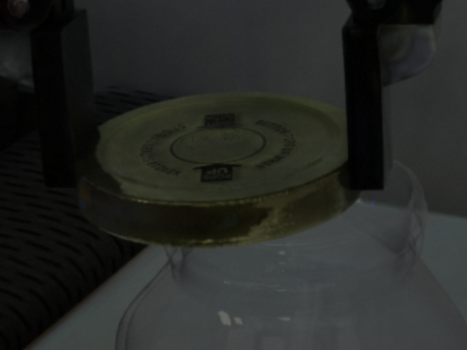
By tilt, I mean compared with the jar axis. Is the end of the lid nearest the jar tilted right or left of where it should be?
right
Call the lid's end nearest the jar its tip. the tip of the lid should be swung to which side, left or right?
left
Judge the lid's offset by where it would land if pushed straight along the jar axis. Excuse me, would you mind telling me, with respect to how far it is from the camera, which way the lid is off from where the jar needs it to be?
Too near the camera
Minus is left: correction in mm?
16 mm
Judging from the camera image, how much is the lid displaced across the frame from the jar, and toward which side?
16 mm toward the left
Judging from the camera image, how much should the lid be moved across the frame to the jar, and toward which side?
16 mm toward the right
